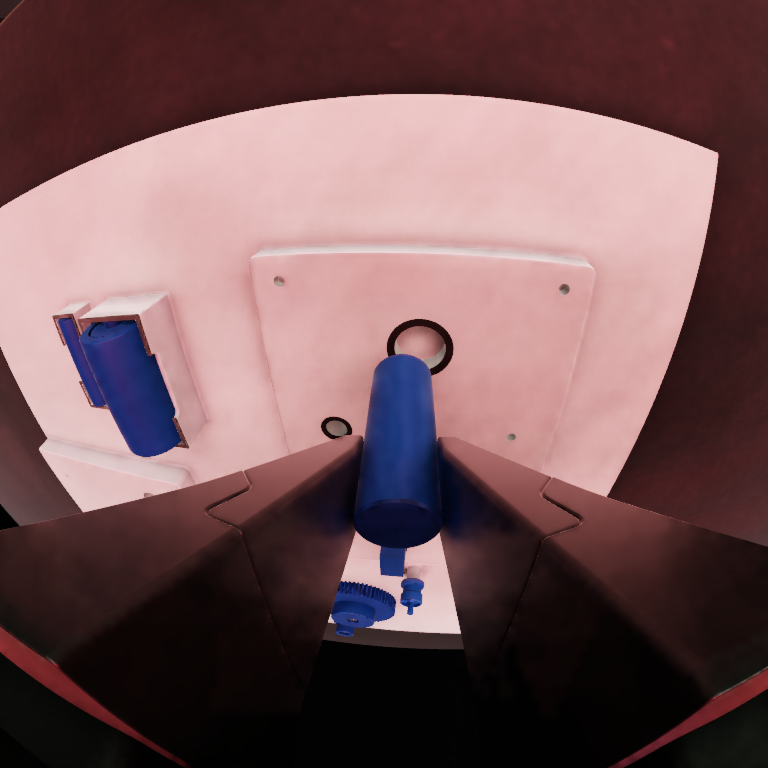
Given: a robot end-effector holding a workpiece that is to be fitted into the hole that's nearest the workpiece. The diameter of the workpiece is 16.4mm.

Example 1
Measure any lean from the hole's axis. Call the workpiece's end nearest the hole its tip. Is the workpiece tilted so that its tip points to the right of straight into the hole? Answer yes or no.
no
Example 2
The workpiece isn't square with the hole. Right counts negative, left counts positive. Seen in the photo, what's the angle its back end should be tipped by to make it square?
3.4°
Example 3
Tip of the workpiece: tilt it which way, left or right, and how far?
3.4° to the right
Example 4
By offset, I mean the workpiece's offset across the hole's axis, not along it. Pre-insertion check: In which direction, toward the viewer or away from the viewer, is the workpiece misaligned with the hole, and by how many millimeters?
Toward the viewer, 2 mm
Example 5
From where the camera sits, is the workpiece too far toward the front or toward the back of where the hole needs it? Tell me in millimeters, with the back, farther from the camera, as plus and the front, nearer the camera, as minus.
-2 mm
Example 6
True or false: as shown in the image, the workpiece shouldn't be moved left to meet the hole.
True
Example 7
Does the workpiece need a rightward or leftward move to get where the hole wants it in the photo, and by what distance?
Rightward, 4 mm
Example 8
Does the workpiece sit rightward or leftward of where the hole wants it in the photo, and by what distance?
Leftward, 4 mm
